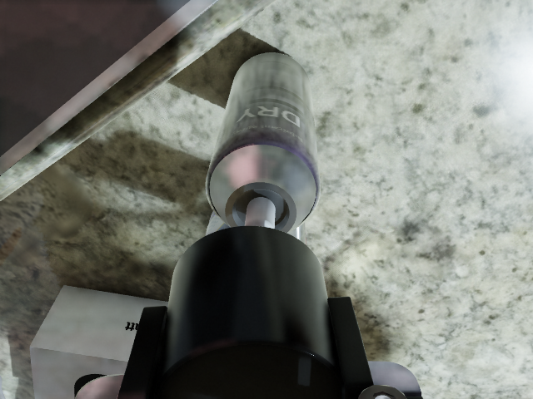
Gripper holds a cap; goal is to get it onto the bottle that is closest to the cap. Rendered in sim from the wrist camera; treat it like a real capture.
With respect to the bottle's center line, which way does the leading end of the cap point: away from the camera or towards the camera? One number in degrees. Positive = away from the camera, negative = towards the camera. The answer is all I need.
-1.1
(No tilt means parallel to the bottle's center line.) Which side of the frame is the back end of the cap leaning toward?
Right
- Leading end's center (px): [248, 285]
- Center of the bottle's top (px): [259, 232]
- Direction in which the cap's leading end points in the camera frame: [-0.04, -0.56, 0.83]
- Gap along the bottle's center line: 31.5 mm
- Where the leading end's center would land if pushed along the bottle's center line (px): [253, 231]
